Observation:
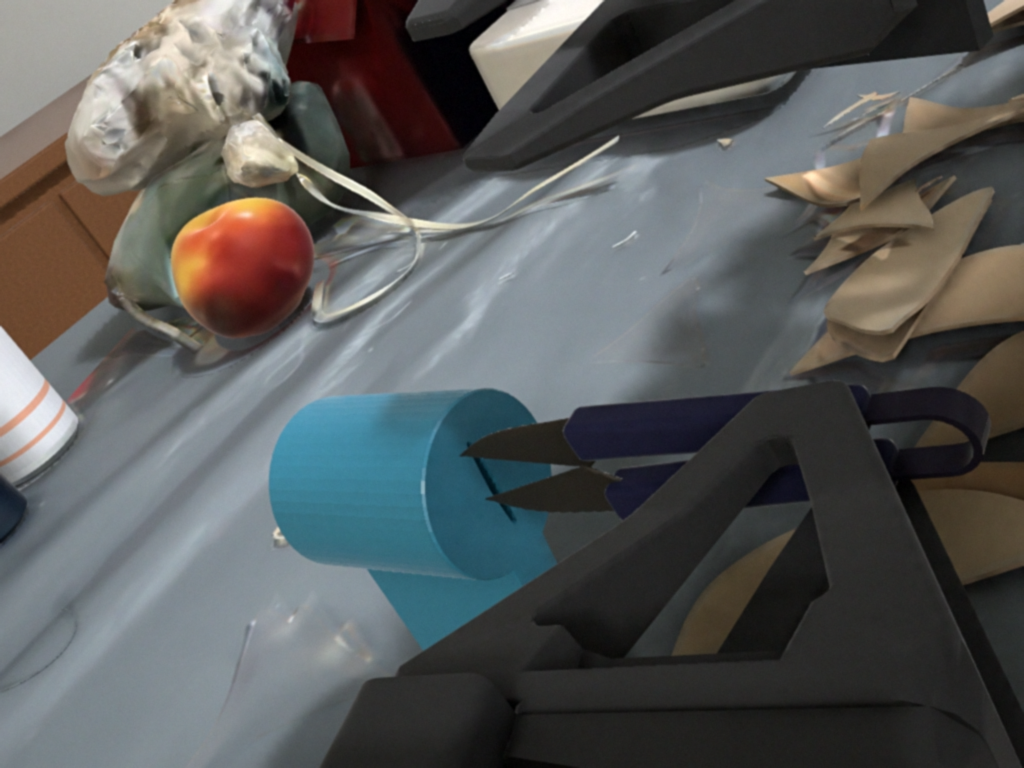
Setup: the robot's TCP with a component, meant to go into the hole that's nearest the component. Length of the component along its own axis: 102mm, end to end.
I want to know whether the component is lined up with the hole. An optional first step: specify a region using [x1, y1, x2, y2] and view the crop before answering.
[270, 310, 710, 750]
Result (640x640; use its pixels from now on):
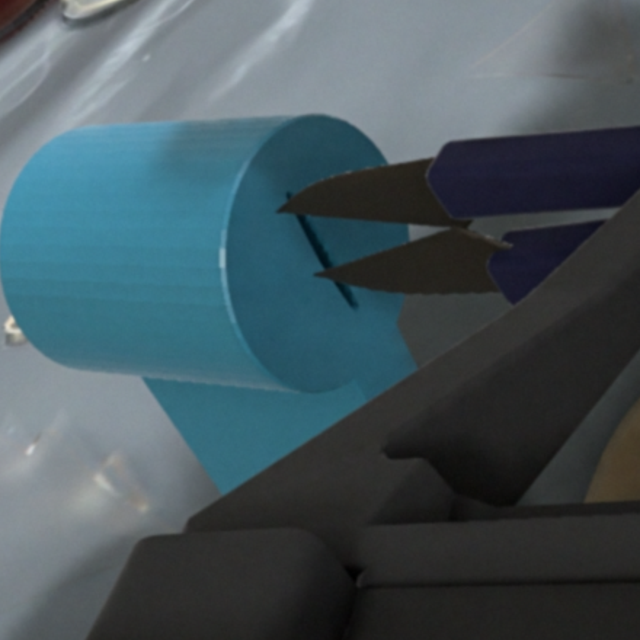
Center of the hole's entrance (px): (323, 252)
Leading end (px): (293, 243)
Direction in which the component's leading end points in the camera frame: [-0.74, 0.12, 0.67]
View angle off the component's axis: 46°
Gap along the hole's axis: 2 mm
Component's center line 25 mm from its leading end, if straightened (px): (434, 246)
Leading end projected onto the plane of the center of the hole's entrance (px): (281, 243)
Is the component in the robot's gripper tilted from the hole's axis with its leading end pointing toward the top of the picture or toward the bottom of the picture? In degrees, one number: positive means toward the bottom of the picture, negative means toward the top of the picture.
4
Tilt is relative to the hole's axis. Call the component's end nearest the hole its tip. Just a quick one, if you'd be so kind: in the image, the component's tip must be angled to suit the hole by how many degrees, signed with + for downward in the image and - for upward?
-4°
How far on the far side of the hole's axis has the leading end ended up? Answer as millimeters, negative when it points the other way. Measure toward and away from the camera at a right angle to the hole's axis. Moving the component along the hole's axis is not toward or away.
-9
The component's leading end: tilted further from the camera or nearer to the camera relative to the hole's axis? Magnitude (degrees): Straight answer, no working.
1° further
